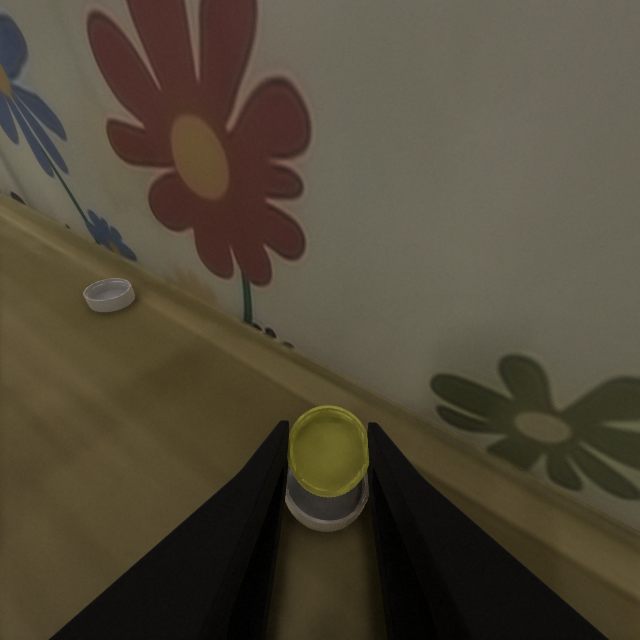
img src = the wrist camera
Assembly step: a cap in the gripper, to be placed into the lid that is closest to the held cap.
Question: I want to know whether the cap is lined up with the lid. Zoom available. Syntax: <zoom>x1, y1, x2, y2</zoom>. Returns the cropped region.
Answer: <zoom>210, 380, 440, 610</zoom>
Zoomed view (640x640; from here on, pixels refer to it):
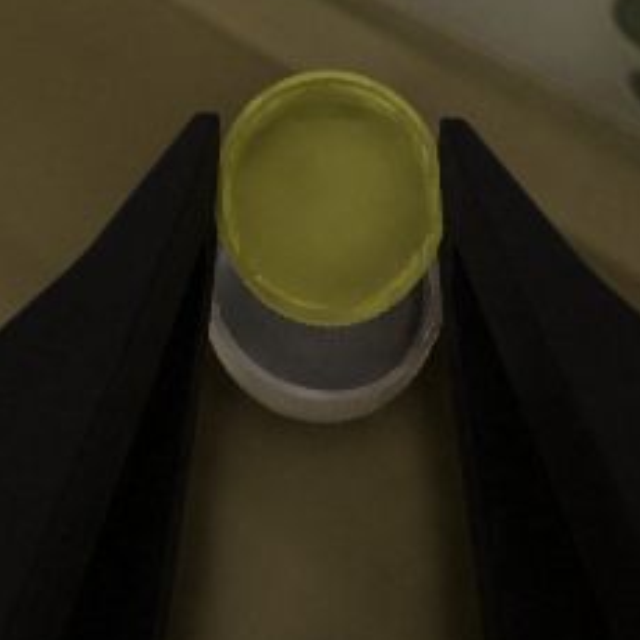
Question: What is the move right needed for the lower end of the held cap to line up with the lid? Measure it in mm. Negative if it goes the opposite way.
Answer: 1.1
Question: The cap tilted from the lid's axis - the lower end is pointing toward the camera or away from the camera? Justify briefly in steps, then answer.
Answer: If it were straight, the cap would be seen about 27° from end-on
It's seen about 11° from end-on
Its upper end leans 27 - 11 = 16° toward the camera, so its lower end points away from the camera
=> Away
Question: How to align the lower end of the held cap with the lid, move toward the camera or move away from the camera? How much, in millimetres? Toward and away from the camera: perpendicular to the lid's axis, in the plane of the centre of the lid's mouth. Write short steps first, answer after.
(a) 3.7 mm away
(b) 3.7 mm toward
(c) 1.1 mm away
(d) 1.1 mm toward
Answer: Lower end at (328, 202), lid at (325, 254)
Gap along the axis ≈ 23.7 mm
Pushed straight in, it lands at (314, 276)
Its miss has a component of 24.4 px toward the camera
Scale that way ≈ 6.54 px/mm
Offset = 24.4 / 6.54 = 3.7 mm
=> a
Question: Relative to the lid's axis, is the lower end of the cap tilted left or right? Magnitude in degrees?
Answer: Right, 1 degree
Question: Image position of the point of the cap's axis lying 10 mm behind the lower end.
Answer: (329, 186)
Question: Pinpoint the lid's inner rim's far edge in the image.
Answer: (346, 147)
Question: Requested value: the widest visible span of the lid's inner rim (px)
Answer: 249 px
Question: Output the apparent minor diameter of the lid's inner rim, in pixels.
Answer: 233 px
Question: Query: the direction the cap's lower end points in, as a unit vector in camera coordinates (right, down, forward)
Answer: [0.00, 0.58, 0.82]
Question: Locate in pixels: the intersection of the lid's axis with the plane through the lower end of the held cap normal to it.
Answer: (341, 179)
